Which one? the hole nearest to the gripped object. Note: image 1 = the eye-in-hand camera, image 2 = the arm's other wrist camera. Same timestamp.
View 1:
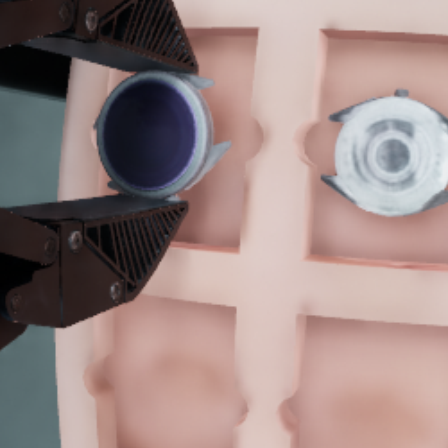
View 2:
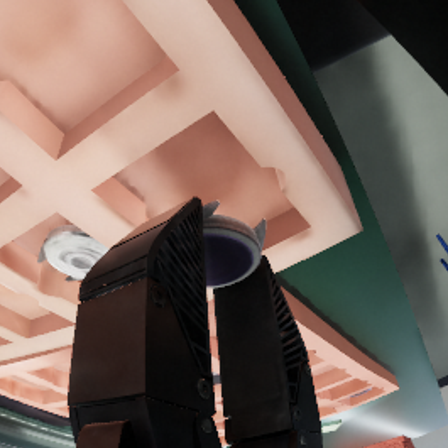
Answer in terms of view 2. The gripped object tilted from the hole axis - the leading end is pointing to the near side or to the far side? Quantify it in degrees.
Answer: 0.7° to the far side

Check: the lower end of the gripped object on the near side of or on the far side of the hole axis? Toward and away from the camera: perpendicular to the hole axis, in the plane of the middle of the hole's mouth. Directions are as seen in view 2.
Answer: Far side

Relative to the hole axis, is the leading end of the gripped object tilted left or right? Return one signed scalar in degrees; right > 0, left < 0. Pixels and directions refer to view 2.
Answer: 0.6
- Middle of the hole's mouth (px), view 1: (171, 137)
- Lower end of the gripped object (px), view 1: (161, 135)
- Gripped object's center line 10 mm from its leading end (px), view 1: (147, 134)
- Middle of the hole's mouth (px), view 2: (209, 211)
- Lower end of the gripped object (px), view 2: (205, 242)
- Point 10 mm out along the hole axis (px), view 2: (210, 230)
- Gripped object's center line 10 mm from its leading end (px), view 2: (206, 263)
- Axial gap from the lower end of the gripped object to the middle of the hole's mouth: 1.43 cm
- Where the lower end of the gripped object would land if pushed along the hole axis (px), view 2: (203, 214)
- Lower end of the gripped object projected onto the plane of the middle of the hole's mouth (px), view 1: (179, 137)

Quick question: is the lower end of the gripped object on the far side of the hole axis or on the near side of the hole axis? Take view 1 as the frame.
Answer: Near side

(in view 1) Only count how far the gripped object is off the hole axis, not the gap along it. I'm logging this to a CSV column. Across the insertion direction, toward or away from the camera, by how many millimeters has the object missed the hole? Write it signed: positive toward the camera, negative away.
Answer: 3.1
